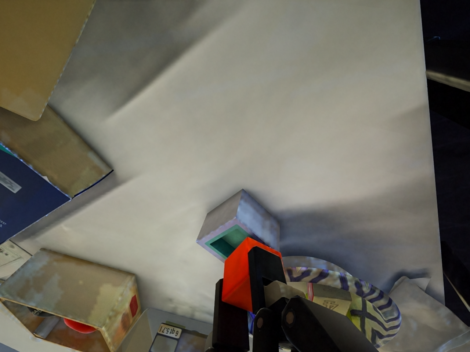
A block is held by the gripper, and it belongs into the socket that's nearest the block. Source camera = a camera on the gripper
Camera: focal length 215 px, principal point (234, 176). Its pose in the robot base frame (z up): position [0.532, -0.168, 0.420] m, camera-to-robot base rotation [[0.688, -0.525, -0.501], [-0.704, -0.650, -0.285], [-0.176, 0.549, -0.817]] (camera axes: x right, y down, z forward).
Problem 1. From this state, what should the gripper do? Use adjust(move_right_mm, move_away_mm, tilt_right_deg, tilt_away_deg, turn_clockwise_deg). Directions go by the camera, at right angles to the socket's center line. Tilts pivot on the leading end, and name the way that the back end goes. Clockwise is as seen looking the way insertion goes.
adjust(-12.3, 1.9, -9, 5, 12)
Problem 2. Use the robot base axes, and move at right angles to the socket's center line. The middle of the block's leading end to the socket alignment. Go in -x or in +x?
-x
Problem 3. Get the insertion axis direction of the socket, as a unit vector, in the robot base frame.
[0.00, 0.00, -1.00]
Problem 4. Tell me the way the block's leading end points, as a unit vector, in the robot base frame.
[-0.17, 0.07, -0.98]
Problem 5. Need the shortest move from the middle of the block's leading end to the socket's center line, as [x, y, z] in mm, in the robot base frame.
[-9.4, 8.2, 0.0]
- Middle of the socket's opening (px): (236, 247)
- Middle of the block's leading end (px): (252, 256)
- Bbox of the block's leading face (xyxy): [224, 235, 281, 274]
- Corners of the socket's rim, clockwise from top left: (209, 244), (236, 228), (265, 251), (236, 264)
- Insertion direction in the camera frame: [0.18, -0.55, 0.82]
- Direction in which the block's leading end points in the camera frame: [0.01, -0.49, 0.87]
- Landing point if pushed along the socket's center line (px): (253, 249)
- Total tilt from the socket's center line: 10.6°
